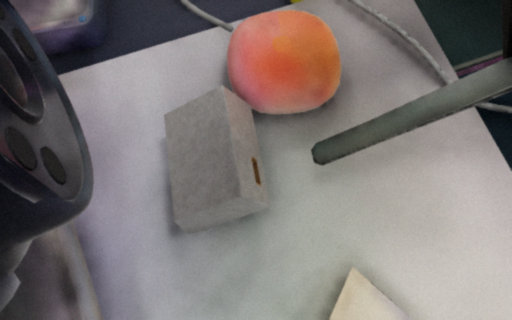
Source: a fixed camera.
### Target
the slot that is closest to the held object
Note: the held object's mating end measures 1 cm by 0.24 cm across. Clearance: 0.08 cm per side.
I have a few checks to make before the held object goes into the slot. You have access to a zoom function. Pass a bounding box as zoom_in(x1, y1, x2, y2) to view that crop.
zoom_in(210, 50, 400, 240)
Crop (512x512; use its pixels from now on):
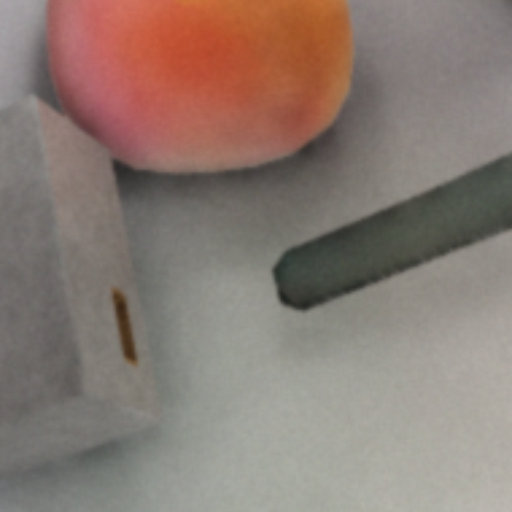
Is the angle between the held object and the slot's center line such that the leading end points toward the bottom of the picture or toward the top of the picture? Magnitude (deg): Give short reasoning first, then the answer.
Leading end at [278, 287]
30 mm back along its center line: [472, 205]
If it were straight, that would be at [474, 210]
The difference has a component of 5.6 px toward the top of the picture
At about 7.26 px/mm, that's 5.6 / 7.26 = 0.8 mm
Its rear end leans asin(0.8 / 30) = 2° that way, so its leading end points toward the bottom of the picture
=> Down, 2°
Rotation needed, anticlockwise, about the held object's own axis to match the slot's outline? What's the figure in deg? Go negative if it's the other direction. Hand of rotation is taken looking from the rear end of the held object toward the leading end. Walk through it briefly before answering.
Across its leading end, its midline runs from [272, 264] to [284, 311]
Matched to the slot, that would run from [271, 262] to [285, 312]
So it's rolled about 7° clockwise
=> +7
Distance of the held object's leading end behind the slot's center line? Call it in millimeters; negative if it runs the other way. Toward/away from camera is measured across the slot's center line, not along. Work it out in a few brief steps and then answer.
Leading end at [278, 287], slot at [124, 326]
Gap along the axis ≈ 27.7 mm
Pushed straight in, it lands at [121, 349]
Its miss has a component of 11.1 px toward the viewer
Scale that way ≈ 2.63 px/mm
Offset = 11.1 / 2.63 = 4.2 mm
=> -4.2
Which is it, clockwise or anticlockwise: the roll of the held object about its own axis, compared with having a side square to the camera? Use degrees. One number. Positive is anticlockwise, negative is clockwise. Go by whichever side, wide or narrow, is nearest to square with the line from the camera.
-32
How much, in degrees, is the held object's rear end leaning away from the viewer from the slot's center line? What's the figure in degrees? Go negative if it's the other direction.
+1
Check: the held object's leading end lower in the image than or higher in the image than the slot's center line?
Lower
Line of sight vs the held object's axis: 74°
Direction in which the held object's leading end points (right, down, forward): [-0.84, 0.37, 0.39]
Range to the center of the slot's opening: 18.4 cm
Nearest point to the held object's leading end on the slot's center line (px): [278, 265]
